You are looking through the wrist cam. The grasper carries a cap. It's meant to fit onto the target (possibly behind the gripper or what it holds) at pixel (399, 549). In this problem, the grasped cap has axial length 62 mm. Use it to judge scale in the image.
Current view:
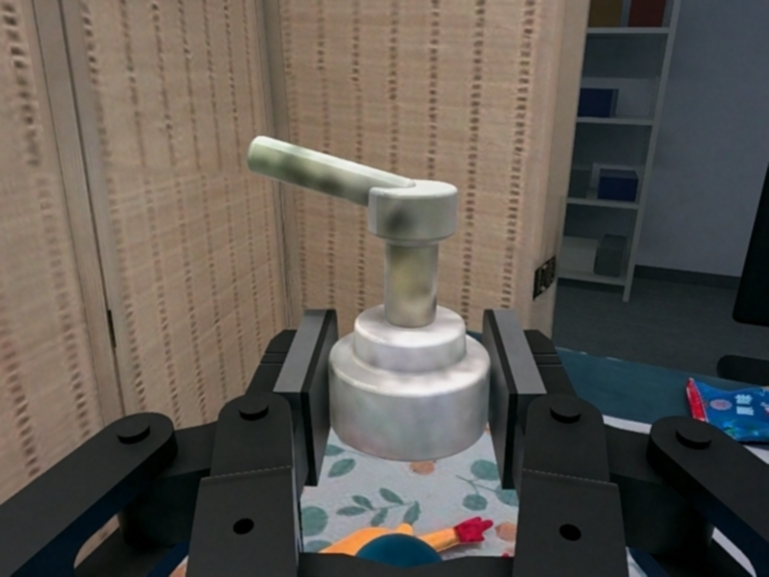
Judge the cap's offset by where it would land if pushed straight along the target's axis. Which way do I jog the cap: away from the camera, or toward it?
away

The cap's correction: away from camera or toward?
Away from the camera.

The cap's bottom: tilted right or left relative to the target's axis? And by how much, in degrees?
Right, 1.0°

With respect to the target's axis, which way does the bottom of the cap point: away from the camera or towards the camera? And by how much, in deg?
Towards, 0.4°

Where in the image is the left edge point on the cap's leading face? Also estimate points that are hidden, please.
(329, 413)

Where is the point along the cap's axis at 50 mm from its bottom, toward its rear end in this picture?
(413, 201)

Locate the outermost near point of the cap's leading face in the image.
(406, 464)

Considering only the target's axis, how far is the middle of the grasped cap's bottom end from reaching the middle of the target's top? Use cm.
4.0 cm

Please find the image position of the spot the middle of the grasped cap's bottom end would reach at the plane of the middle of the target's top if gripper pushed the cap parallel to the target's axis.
(401, 554)

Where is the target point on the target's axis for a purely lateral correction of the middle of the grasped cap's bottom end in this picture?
(405, 413)
